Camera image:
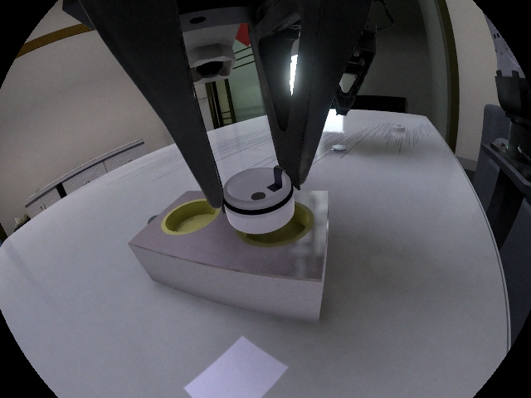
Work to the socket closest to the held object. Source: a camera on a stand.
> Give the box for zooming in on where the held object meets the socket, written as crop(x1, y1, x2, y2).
crop(200, 130, 370, 300)
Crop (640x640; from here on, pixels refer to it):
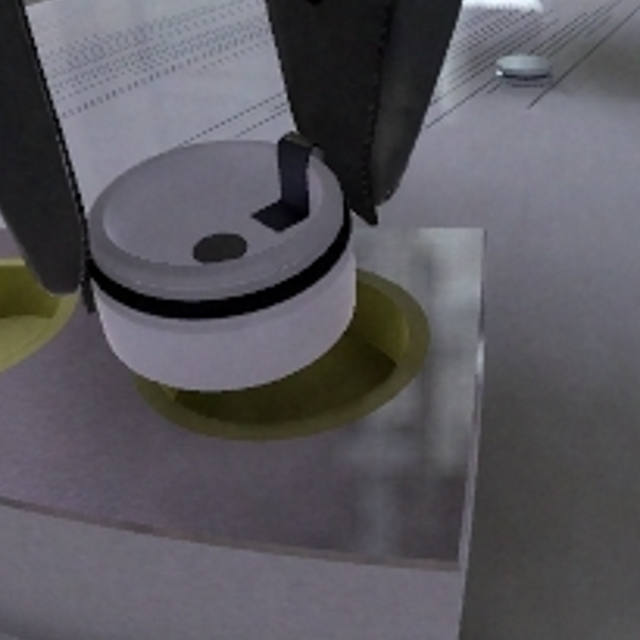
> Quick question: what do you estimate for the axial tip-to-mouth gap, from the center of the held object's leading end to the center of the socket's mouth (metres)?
0.0050 m
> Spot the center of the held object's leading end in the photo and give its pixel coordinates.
[228, 301]
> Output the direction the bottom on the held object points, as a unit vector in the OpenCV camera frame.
[0.11, 0.80, 0.59]
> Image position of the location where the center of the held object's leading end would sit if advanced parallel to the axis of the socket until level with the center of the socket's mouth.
[236, 340]
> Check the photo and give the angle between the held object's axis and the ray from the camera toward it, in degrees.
51 degrees
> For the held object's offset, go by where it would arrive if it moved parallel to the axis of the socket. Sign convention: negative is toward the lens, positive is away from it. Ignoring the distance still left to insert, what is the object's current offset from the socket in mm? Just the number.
1.0
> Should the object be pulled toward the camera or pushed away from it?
pulled
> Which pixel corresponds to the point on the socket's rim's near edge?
[297, 421]
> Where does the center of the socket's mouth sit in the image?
[279, 338]
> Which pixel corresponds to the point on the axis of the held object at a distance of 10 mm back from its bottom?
[215, 224]
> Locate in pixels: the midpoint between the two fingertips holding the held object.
[216, 220]
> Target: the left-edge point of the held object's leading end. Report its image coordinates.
[105, 320]
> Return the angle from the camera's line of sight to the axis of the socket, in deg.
55 degrees
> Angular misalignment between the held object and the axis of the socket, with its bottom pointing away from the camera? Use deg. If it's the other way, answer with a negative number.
8
